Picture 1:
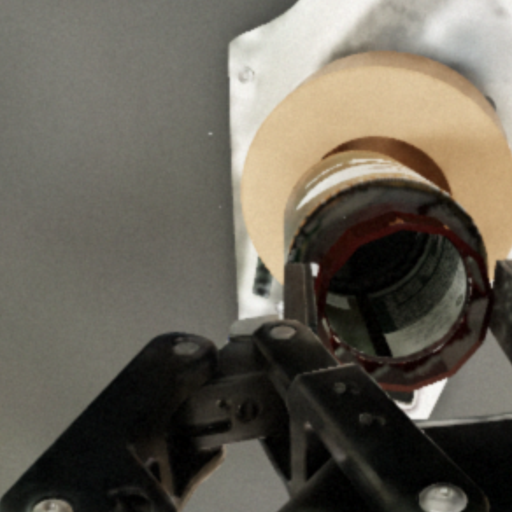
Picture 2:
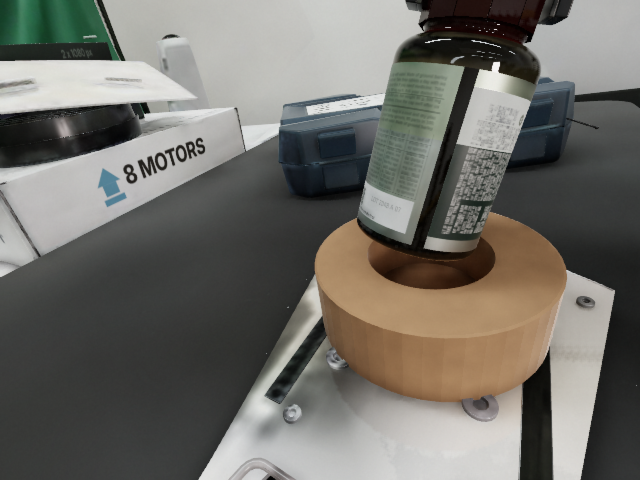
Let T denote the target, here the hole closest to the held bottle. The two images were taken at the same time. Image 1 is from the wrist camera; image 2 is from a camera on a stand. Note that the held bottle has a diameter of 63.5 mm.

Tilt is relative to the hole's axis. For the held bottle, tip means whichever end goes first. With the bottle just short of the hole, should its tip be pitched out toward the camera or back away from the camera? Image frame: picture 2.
Back away from the camera

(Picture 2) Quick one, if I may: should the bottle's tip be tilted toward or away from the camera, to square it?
Away

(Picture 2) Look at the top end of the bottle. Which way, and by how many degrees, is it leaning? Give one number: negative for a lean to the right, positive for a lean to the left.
-15°

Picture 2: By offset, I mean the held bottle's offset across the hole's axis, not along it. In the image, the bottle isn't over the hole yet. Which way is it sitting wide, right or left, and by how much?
Left, 9 mm

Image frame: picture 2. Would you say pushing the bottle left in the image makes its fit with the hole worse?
Yes

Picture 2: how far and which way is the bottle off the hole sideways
9 mm left
